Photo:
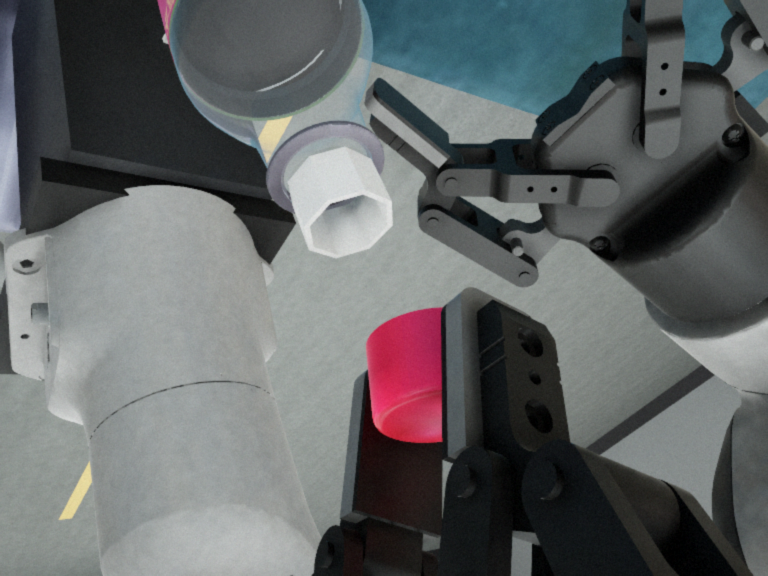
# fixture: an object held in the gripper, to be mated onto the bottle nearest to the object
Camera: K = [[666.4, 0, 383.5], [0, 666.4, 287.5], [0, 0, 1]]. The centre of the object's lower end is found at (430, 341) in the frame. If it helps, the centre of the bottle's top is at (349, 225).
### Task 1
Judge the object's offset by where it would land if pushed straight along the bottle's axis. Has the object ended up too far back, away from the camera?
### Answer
Yes
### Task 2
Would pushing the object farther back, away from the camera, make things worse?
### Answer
Yes
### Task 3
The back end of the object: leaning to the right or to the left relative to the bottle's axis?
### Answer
Left
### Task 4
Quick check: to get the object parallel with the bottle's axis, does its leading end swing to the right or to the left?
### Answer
Left
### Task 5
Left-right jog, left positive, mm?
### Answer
6.5 mm
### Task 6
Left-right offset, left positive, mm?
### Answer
-6.5 mm
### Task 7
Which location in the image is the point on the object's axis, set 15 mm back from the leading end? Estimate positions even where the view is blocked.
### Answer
(439, 402)
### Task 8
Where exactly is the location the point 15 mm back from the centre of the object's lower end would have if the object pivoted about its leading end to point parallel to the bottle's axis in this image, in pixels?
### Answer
(455, 397)
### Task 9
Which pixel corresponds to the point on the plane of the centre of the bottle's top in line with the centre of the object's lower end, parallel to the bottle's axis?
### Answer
(378, 228)
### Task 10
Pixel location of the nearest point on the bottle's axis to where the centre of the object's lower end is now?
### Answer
(399, 342)
